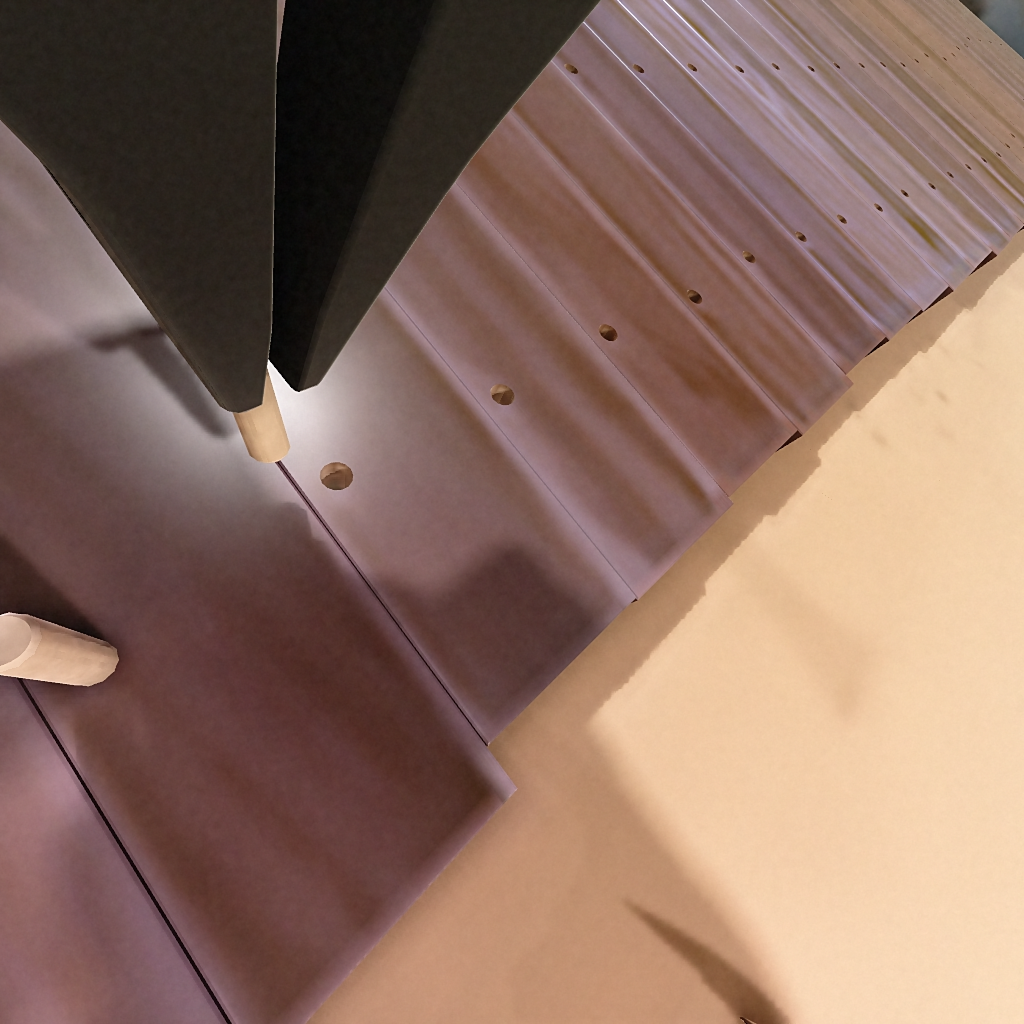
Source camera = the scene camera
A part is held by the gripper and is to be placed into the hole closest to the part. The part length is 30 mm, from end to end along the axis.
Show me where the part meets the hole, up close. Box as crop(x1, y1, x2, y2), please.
crop(110, 300, 380, 570)
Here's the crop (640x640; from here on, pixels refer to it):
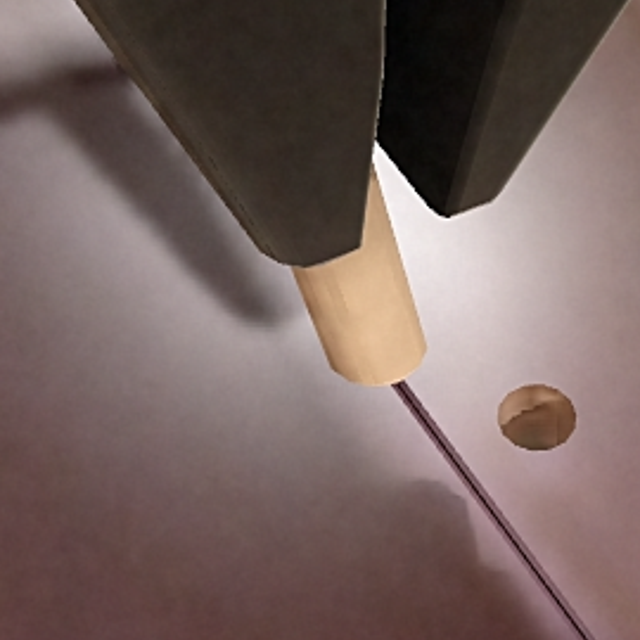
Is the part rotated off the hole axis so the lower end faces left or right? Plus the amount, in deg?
5.2 deg right
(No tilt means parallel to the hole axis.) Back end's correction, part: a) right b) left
a
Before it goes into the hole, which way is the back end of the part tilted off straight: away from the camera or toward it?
The back end is tilted 13.8° away from the camera.
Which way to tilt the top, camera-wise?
Toward the camera.
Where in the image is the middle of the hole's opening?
[537, 417]
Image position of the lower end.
[380, 358]
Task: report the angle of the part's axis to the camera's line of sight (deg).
44.4
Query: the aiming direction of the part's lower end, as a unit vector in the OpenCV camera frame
[-0.17, 0.58, 0.80]
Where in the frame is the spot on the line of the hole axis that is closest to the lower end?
[537, 351]
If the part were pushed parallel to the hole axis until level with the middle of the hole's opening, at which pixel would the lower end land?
[396, 426]
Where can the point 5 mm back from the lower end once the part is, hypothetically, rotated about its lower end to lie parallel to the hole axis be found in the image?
[369, 315]
